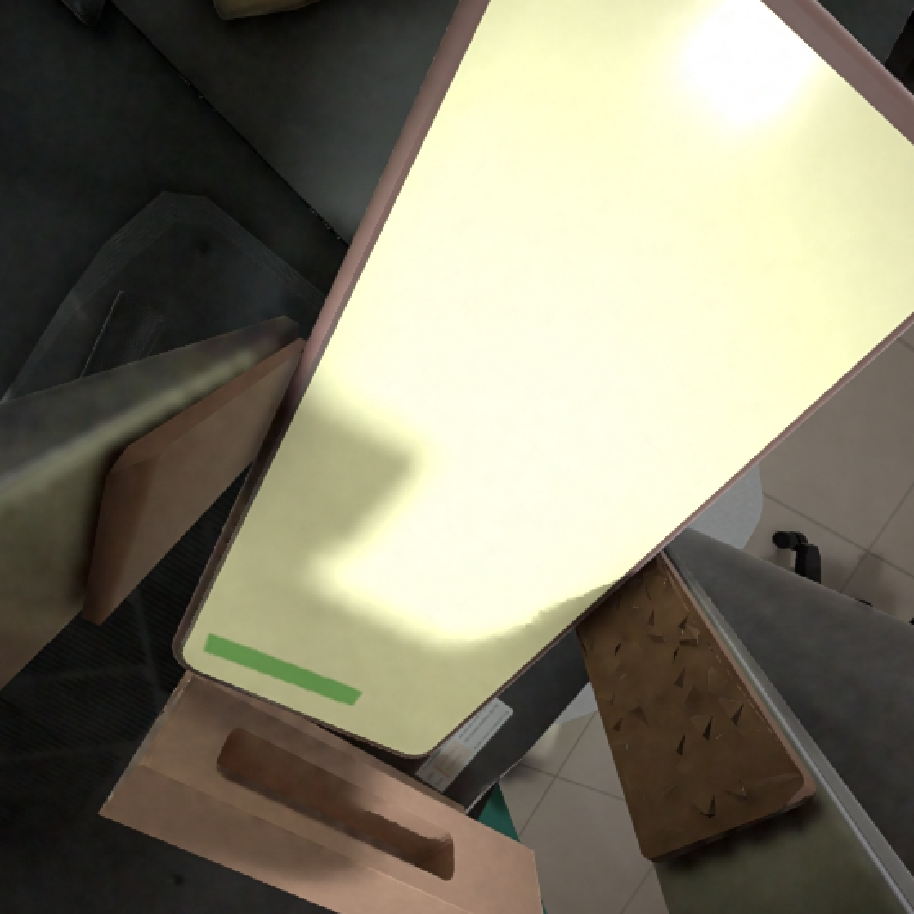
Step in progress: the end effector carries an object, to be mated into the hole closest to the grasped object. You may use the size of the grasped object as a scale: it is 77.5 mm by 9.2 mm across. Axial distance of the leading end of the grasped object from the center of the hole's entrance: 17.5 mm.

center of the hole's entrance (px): [346, 806]
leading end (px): [302, 704]
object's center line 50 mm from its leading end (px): [387, 593]
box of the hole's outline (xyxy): [211, 724, 454, 884]
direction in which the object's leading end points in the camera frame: [-0.50, 0.74, 0.45]
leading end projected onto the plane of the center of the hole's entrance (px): [272, 734]
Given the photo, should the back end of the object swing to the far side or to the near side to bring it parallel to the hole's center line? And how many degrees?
far side, 6 degrees
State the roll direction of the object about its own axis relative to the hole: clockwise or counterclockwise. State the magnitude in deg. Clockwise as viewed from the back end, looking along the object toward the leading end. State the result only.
counterclockwise, 1 degree
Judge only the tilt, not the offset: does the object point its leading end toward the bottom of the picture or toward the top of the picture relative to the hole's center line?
down
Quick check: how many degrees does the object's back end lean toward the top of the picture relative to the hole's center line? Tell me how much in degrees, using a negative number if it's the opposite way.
5
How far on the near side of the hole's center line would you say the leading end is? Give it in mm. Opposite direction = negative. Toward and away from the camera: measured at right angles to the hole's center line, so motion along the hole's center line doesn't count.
9.1
